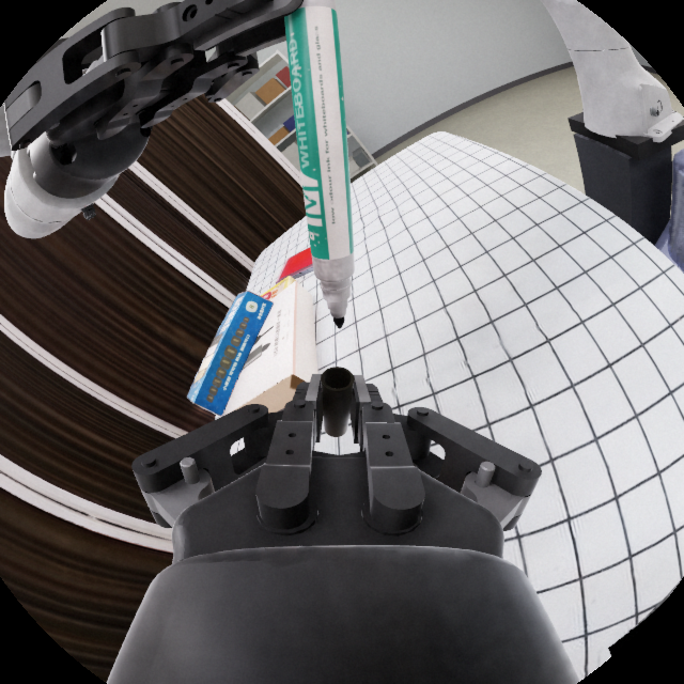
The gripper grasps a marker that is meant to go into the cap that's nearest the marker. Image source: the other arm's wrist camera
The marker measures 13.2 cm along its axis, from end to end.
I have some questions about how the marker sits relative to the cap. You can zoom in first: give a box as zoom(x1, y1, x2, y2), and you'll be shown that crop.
zoom(270, 270, 420, 420)
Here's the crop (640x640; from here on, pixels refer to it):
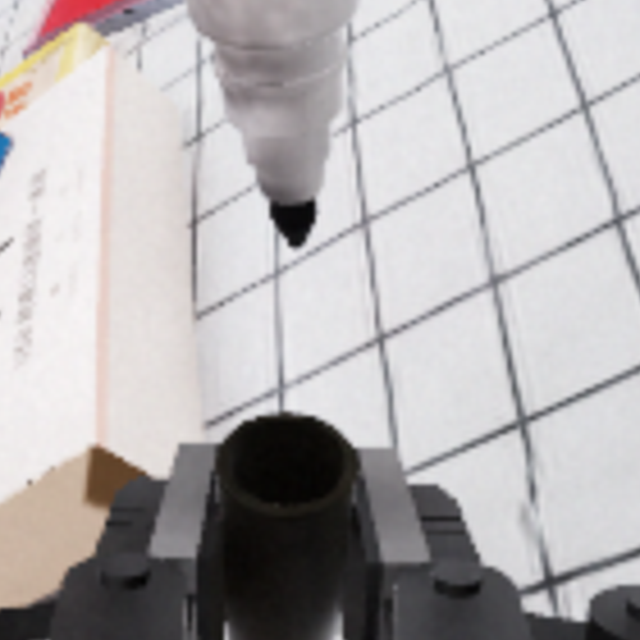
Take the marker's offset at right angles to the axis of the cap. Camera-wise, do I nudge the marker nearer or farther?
nearer
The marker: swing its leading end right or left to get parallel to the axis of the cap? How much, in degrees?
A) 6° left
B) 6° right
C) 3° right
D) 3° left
A
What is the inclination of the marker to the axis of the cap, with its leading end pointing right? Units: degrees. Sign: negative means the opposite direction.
6
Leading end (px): (297,246)
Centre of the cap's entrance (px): (286,460)
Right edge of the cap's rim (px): (345,462)
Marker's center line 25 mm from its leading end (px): (277,34)
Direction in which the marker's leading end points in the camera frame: [0.07, 0.75, 0.66]
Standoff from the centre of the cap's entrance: 23 mm
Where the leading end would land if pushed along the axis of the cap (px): (291,403)
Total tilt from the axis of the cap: 6°
